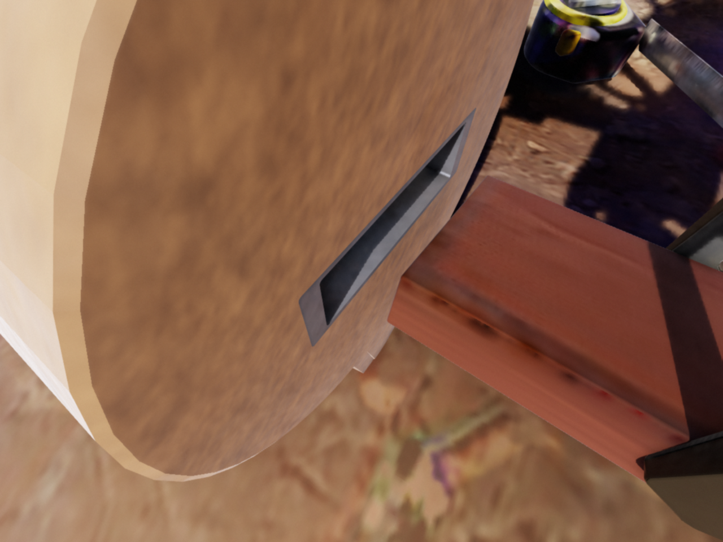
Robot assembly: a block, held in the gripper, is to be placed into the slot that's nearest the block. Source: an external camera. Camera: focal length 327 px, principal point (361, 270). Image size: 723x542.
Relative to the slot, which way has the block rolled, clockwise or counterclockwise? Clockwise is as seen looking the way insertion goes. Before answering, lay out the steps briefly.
Across its leading end, its midline runs from (434, 259) to (452, 214)
Matched to the slot, that would run from (436, 256) to (450, 217)
So it's rolled about 11° clockwise
So: clockwise
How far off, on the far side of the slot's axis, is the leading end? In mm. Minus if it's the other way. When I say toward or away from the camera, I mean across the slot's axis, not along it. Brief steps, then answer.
Leading end at (442, 238), slot at (402, 215)
Gap along the axis ≈ 8.2 mm
Pushed straight in, it lands at (419, 226)
Its miss has a component of 19.6 px away from the camera
Scale that way ≈ 0.91 px/mm
Offset = 19.6 / 0.91 = 21.5 mm
So: 21.5
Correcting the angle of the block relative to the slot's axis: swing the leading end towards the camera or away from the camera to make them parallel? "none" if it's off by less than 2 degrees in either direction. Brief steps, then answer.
If it were straight, the block would be seen about 81° from end-on
It's seen about 82° from end-on
Its rear end leans 82 - 81 = 1° away from the camera, so its leading end points towards the camera
So: none
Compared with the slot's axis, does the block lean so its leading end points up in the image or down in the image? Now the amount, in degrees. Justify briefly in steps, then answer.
Leading end at (442, 238)
50 mm back along its center line: (619, 326)
If it were straight, that would be at (619, 326)
The difference has a component of 0.2 px down in the image
At about 4.06 px/mm, that's 0.2 / 4.06 = 0.0 mm
Its rear end leans asin(0.0 / 50) = 0° that way
So: 0 degrees
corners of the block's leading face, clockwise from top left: (487, 173), (468, 216), (385, 322), (399, 276)
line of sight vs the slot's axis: 74 degrees
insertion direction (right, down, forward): [-0.82, -0.48, 0.31]
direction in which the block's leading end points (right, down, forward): [-0.82, -0.48, 0.31]
